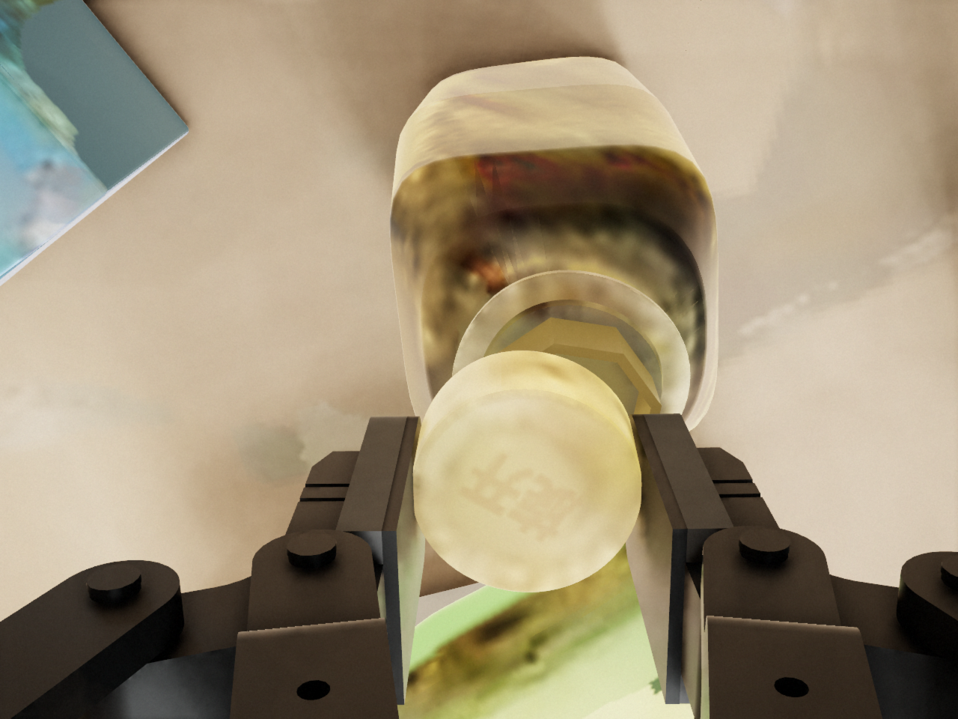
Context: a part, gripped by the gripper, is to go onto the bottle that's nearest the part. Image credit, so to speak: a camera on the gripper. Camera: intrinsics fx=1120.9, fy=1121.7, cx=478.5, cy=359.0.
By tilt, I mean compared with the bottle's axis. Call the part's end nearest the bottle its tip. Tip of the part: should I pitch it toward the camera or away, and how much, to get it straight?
Toward, 4°
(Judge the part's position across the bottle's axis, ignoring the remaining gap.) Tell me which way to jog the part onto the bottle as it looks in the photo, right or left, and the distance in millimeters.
Right, 7.0 millimeters
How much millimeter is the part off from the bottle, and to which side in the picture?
7.0 mm to the left
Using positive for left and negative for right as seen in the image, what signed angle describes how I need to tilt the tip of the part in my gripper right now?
-2°
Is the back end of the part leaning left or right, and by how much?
Right, 2°
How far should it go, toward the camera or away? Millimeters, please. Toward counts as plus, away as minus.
+1.9 mm
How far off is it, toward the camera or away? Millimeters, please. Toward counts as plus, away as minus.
-1.9 mm
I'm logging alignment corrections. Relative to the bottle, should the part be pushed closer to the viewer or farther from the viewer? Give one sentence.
It should be pushed closer to the viewer.
